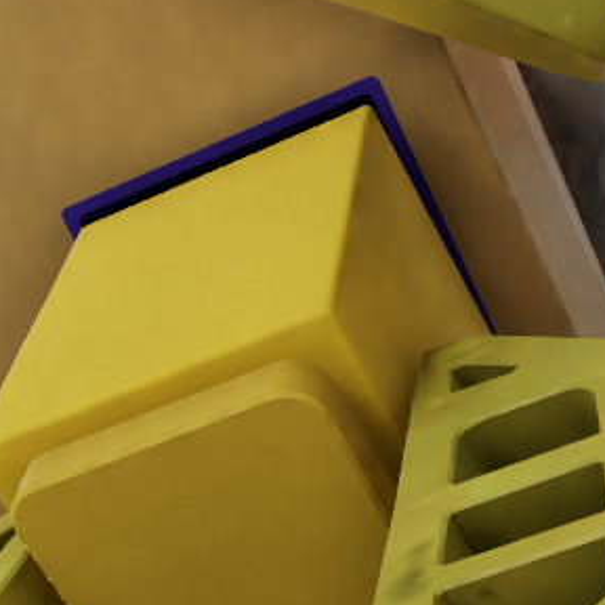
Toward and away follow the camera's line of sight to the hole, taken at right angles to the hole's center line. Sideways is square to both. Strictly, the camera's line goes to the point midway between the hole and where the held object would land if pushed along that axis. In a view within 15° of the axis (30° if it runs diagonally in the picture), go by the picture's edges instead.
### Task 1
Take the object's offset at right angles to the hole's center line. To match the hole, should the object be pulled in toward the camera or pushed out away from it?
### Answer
Pushed out
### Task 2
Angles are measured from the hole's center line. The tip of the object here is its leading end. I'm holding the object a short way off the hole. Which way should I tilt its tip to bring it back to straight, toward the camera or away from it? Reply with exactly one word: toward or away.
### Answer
away
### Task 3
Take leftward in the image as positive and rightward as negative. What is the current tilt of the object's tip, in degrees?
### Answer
6.5°
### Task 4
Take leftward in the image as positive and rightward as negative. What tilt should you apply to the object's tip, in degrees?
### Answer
-6.5°
